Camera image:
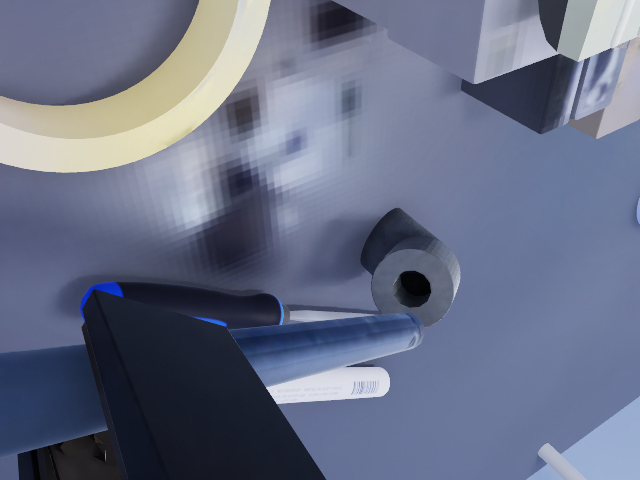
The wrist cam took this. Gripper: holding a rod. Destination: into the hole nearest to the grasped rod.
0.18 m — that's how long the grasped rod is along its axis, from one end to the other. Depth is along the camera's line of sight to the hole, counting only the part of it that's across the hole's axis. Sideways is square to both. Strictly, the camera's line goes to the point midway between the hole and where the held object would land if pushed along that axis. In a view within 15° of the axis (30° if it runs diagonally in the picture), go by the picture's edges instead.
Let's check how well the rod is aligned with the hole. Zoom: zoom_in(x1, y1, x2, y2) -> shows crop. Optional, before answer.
zoom_in(330, 250, 510, 430)
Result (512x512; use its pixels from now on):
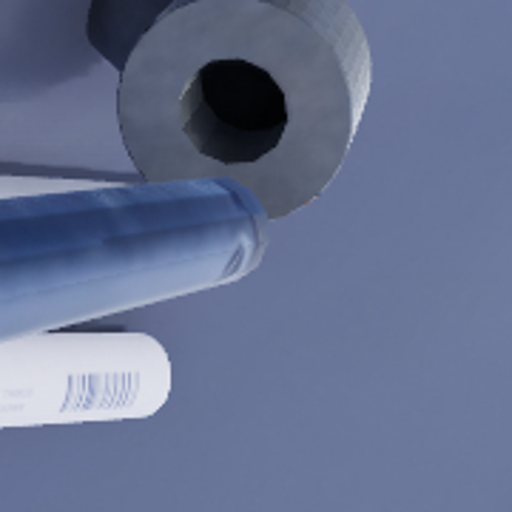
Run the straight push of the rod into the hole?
Not yet. Tilt the rod's rear end 15° right and 8° away from the camera, pivoting on its leading end. Shift the rod 0.006 m left and 0.008 m toward the camera. Then push it straight in.
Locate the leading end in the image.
[218, 229]
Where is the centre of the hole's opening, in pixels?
[232, 111]
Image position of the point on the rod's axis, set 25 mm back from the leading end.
[152, 241]
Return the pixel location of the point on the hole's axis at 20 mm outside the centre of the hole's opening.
[209, 149]
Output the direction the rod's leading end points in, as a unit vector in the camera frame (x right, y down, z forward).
[0.45, 0.07, 0.89]
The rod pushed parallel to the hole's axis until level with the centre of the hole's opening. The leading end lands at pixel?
[243, 182]
